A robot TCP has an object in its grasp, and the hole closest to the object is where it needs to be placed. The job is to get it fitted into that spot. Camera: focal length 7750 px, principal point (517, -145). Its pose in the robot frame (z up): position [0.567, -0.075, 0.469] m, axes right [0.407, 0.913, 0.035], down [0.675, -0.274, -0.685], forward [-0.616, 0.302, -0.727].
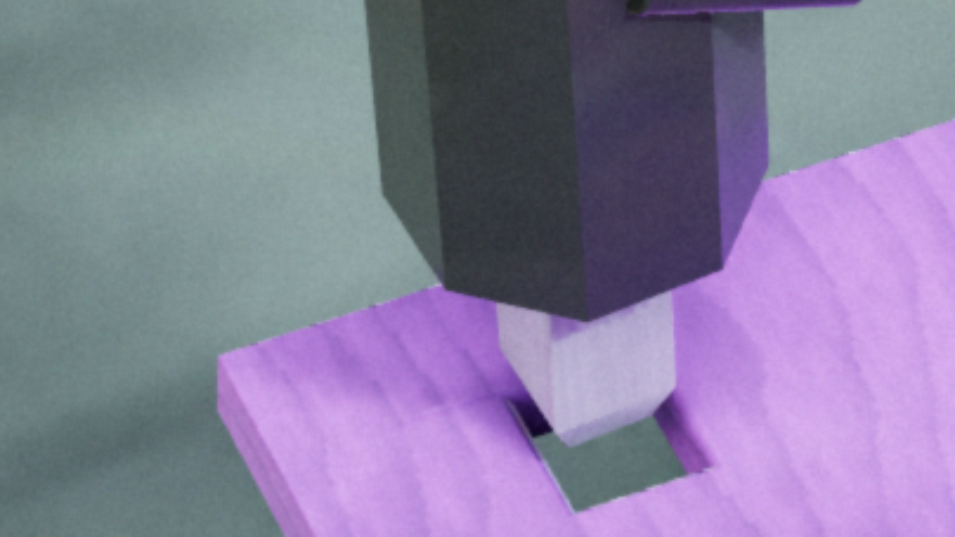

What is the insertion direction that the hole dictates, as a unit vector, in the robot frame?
[0.00, 0.00, -1.00]
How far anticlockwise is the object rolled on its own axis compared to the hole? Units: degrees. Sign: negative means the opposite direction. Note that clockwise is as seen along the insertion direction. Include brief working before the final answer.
Across its leading end, its midline runs from (541, 421) to (639, 382)
Matched to the hole, that would run from (540, 420) to (639, 383)
So it's rolled about 2° anticlockwise
=> 2
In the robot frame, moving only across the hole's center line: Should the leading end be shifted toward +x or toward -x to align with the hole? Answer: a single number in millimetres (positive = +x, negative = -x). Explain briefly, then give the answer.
Move to the right ≈ 1.8 mm, along [0.46, 0.89, 0.00]
Move further from the camera ≈ -1.1 mm, along [-0.89, 0.46, 0.00]
x: 1.8 × 0.46 + -1.1 × -0.89 = 1.8 mm
=> 1.8
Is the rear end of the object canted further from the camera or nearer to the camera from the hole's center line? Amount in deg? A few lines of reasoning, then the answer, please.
Leading end at (590, 401)
30 mm back along its center line: (572, 124)
If it were straight, that would be at (607, 136)
The difference has a component of 10.7 px further from the camera
At about 10.47 px/mm, that's 10.7 / 10.47 = 1.0 mm
Its rear end leans asin(1.0 / 30) = 2° that way, so its leading end points nearer to the camera
=> Further, 2°
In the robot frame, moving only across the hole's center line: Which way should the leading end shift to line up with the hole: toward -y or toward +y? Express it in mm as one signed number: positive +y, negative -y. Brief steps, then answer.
Move to the right ≈ 1.8 mm, along [0.46, 0.89, 0.00]
Move further from the camera ≈ -1.1 mm, along [-0.89, 0.46, 0.00]
y: 1.8 × 0.89 + -1.1 × 0.46 = 1.1 mm
=> 1.1
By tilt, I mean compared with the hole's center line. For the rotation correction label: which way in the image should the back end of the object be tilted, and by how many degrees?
Right, 5°
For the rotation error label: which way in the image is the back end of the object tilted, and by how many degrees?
Left, 5°
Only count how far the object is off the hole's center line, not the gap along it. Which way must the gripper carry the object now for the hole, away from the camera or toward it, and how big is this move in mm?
Toward the camera, 1.1 mm.
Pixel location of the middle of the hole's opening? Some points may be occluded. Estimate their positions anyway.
(613, 429)
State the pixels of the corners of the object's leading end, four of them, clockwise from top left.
(517, 385), (615, 346), (663, 418), (565, 457)
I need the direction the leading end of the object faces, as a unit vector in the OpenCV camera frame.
[0.05, 0.71, 0.70]
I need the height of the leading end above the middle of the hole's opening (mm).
1.7 mm
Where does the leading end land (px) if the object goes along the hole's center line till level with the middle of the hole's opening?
(589, 416)
